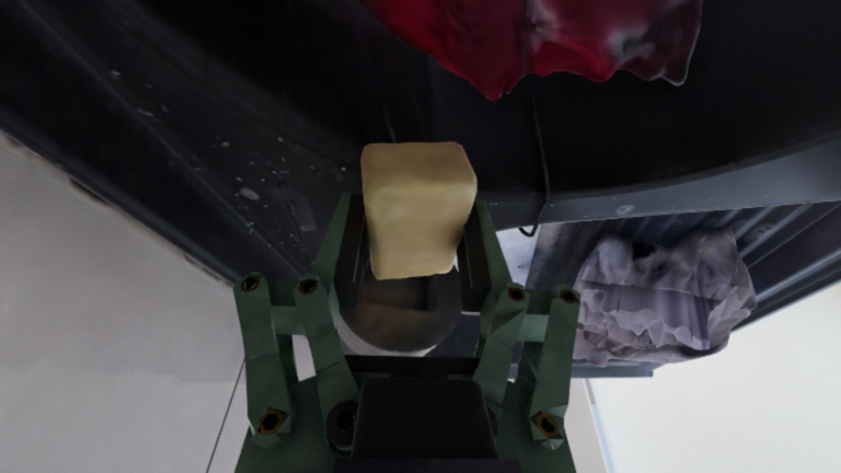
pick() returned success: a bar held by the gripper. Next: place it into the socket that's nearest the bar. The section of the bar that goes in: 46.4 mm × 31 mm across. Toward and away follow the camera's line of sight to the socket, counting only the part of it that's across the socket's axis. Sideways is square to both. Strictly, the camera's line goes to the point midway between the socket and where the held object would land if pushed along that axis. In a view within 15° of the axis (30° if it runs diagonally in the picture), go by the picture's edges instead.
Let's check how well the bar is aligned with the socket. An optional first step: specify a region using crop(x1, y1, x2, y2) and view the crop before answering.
crop(320, 120, 550, 350)
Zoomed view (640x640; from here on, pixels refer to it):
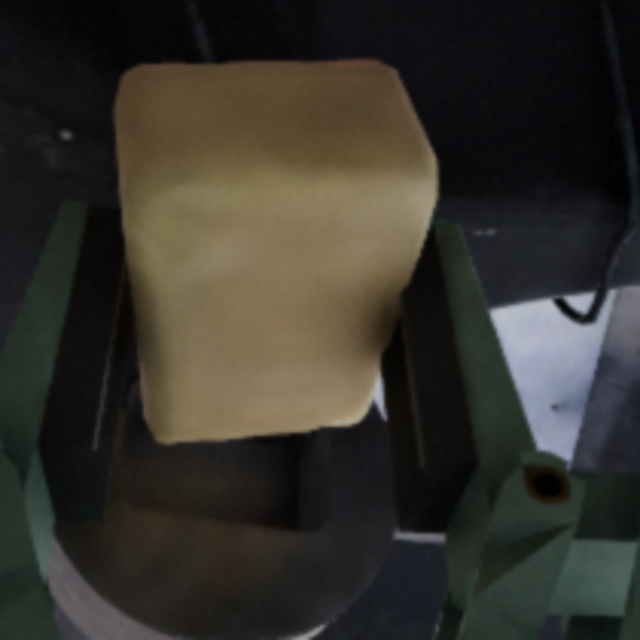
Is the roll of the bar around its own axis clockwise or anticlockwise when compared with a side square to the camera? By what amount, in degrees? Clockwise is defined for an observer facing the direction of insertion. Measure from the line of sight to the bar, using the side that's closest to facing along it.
Anticlockwise, 14°
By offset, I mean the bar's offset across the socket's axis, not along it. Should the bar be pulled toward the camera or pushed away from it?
pulled
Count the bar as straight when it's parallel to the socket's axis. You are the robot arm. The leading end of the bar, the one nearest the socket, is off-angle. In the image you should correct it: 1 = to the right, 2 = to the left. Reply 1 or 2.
2
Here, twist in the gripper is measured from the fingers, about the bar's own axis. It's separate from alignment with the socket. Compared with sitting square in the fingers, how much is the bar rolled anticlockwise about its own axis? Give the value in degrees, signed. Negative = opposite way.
10
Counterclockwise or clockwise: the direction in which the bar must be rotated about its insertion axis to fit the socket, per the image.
clockwise
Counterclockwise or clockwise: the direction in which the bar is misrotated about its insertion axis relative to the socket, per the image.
counterclockwise
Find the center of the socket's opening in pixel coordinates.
x=229, y=453
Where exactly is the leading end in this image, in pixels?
x=250, y=383
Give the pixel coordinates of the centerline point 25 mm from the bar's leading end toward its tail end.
x=258, y=310
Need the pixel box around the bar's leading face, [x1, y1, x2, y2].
[145, 324, 361, 449]
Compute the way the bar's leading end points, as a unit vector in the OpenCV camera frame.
[-0.09, 0.61, 0.79]
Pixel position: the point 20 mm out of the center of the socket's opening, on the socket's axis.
x=252, y=411
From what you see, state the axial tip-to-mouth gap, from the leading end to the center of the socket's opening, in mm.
15.3 mm
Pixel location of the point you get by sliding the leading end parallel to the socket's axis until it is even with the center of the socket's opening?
x=233, y=416
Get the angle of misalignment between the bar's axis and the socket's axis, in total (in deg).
12°
